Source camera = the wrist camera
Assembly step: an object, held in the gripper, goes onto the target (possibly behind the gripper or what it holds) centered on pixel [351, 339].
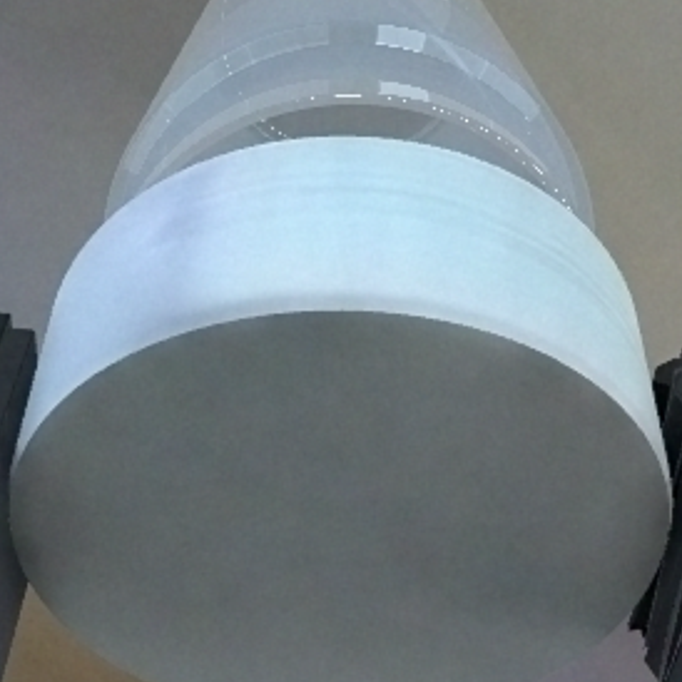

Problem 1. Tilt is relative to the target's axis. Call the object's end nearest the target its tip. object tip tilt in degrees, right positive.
1.6
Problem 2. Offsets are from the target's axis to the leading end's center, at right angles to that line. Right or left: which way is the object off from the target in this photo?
It's off to the left.
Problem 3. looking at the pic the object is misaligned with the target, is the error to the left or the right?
to the left
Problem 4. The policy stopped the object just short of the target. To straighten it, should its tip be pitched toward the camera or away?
Its tip should be pitched away from the camera.
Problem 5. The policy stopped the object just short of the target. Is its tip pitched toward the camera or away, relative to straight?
Its tip is pitched toward the camera.
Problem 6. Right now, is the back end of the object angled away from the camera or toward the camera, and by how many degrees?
Away from the camera, 15.2 degrees
